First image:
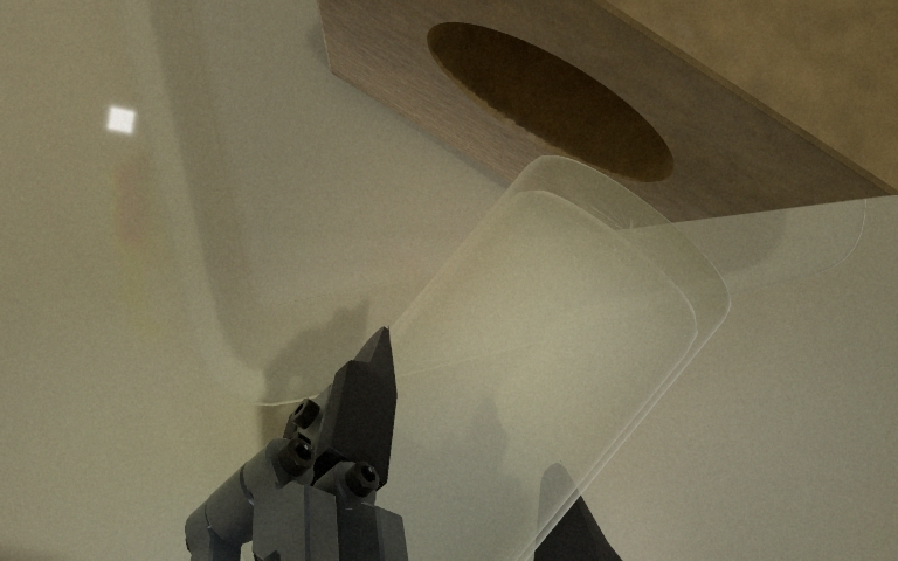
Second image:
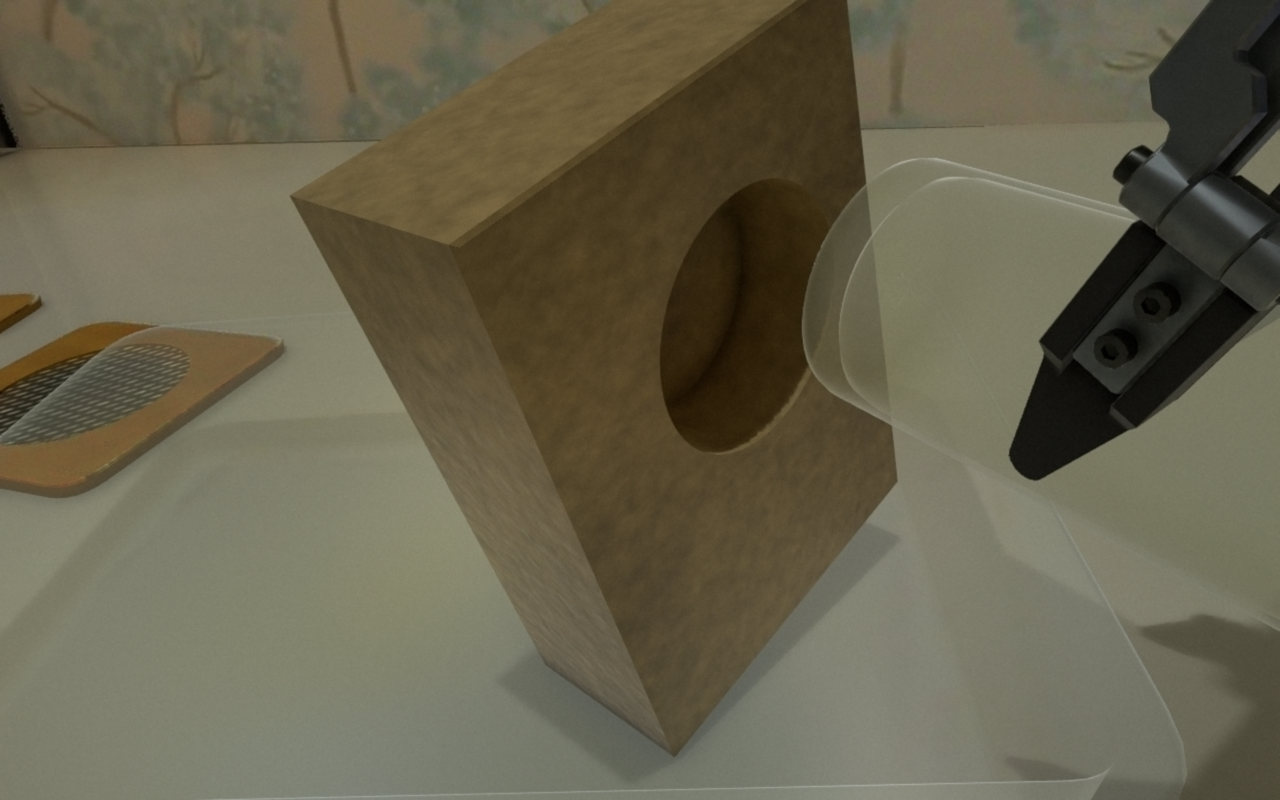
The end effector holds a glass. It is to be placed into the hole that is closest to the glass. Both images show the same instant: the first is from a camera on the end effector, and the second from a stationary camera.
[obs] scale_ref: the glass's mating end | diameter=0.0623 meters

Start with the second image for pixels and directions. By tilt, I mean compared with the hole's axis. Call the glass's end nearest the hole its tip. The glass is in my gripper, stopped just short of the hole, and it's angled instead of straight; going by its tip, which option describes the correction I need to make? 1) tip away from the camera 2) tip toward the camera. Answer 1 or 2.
2
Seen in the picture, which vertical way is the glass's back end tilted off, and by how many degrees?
Down, 7°
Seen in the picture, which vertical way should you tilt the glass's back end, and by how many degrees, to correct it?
Up, 7°
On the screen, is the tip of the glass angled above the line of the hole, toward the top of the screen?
Yes
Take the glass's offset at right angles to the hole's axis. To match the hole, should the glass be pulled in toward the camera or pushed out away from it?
Pulled in
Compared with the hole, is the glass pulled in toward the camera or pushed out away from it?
Pushed out
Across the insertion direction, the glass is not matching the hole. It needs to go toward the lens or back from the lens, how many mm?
Toward the lens, 32 mm.
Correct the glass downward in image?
Yes
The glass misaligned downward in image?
No
